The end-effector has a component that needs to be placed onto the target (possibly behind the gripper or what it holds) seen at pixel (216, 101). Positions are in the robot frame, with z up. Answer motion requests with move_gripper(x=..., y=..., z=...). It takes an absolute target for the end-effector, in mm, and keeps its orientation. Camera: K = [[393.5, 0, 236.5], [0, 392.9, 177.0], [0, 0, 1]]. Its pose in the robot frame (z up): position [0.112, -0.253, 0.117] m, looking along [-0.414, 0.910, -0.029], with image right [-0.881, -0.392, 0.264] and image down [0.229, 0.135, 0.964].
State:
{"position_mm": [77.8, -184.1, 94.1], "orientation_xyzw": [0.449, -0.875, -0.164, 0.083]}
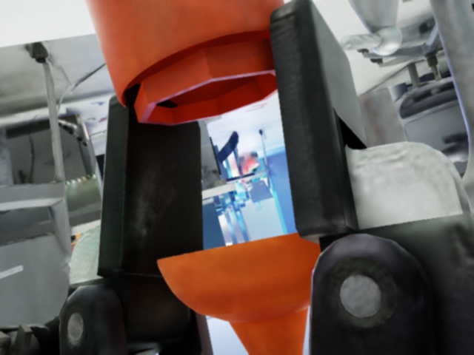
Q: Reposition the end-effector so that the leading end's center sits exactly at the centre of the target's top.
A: move_gripper(x=77.7, y=-184.1, z=67.7)
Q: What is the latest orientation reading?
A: [0.449, -0.875, -0.164, 0.083]
